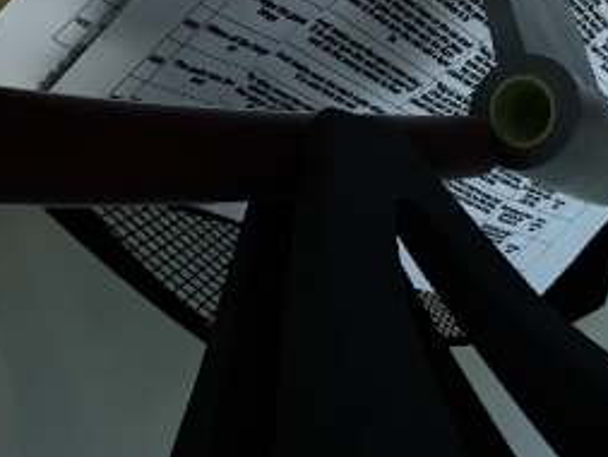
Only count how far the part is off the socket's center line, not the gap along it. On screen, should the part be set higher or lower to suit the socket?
higher

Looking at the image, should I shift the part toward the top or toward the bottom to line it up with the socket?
Shift it toward the top of the image.

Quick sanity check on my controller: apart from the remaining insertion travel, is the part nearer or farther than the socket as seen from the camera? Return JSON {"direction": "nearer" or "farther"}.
{"direction": "farther"}

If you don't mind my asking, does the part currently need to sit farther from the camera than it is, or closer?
closer

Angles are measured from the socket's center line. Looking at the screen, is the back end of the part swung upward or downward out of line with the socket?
downward
